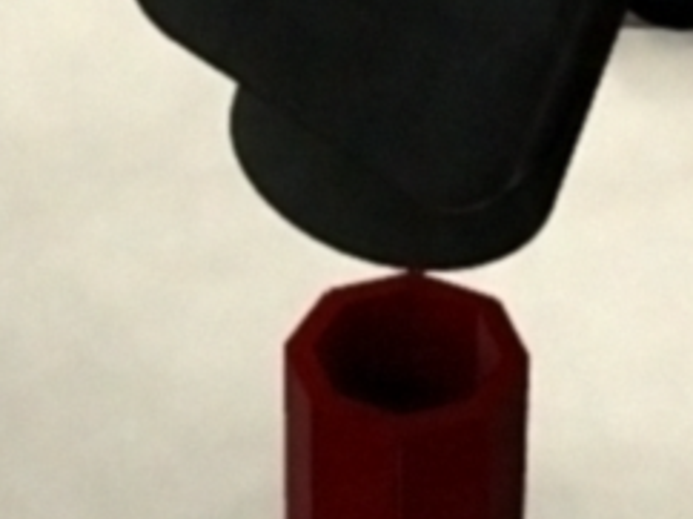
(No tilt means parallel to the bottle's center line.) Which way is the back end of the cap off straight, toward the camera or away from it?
Toward the camera, by 3°.
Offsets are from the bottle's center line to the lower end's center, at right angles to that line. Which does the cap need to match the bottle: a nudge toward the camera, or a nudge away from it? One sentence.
It needs a nudge away from the camera.
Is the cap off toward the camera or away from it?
toward
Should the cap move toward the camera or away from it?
away
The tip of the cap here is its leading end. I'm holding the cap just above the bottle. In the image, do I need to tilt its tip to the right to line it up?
Yes
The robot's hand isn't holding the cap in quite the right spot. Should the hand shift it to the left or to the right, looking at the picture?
It should shift it to the right.
